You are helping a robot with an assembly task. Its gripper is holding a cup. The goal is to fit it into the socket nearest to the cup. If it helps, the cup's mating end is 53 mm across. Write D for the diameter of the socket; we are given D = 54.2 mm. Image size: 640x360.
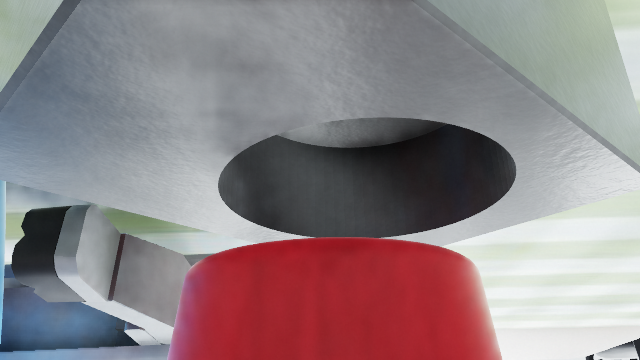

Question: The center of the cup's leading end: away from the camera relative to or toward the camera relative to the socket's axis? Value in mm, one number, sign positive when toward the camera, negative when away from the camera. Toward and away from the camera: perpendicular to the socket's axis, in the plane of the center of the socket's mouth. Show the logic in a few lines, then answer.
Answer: Leading end at [331, 272], socket at [364, 192]
Gap along the axis ≈ 16.4 mm
Pushed straight in, it lands at [328, 182]
Its miss has a component of 12.3 px toward the camera
Scale that way ≈ 2.2 px/mm
Offset = 12.3 / 2.2 = 5.6 mm
Answer: +5.6
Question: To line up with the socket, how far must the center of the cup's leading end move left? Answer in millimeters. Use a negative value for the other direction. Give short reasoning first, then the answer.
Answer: Leading end at [331, 272], socket at [364, 192]
Gap along the axis ≈ 16.4 mm
Pushed straight in, it lands at [328, 182]
Its miss has a component of 35.4 px left
Scale that way ≈ 5.46 px/mm
Offset = 35.4 / 5.46 = 6.5 mm
Answer: -6.5
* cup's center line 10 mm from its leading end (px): [332, 334]
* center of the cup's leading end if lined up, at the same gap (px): [369, 279]
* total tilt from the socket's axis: 3°
